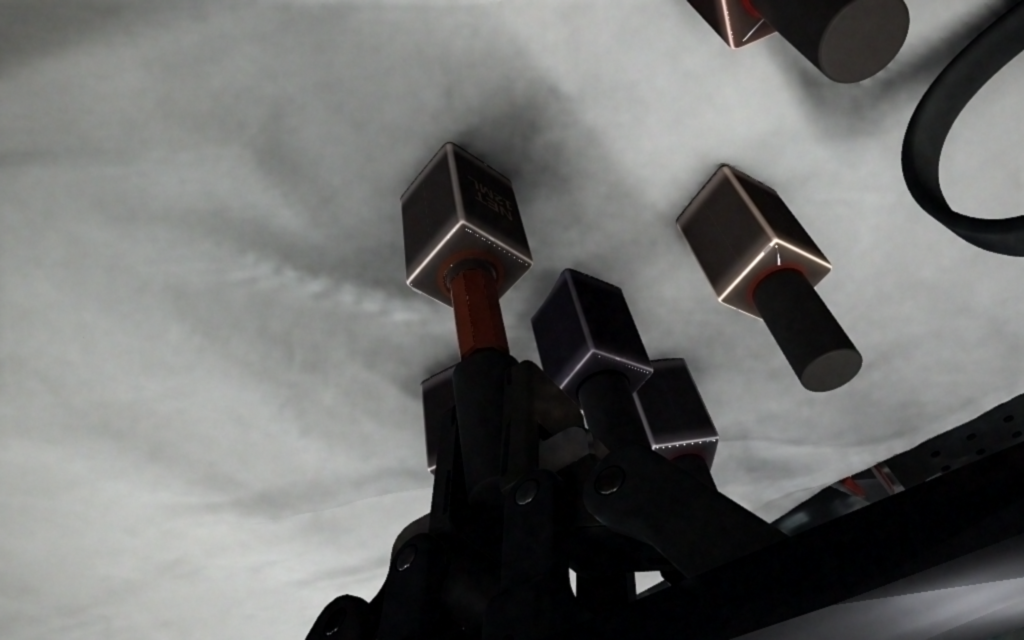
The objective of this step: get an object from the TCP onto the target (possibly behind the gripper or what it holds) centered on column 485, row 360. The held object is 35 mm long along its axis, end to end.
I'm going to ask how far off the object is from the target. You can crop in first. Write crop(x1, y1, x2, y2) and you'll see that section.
crop(420, 330, 580, 490)
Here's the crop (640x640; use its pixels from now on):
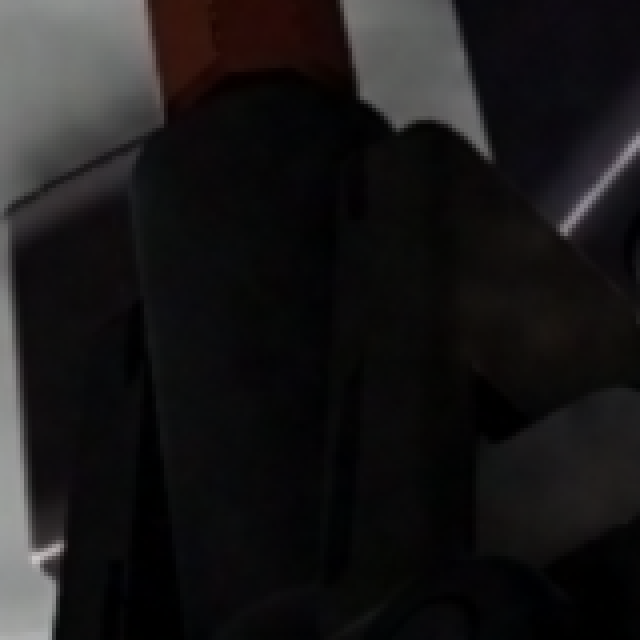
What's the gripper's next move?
Tilt the object's rear end 3° nearer to the camera, pivoting on its leading end. Move the object 2.9 mm nearer to the camera. Then guide it straight on.
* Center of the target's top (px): [261, 122]
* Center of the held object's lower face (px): [266, 172]
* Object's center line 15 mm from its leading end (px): [300, 368]
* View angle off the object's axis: 50°
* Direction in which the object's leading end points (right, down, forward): [-0.15, -0.70, 0.70]
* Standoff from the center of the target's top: 1.4 mm
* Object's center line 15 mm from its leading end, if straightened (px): [298, 361]
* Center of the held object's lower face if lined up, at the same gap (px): [263, 139]
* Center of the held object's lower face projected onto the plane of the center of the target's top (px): [263, 156]
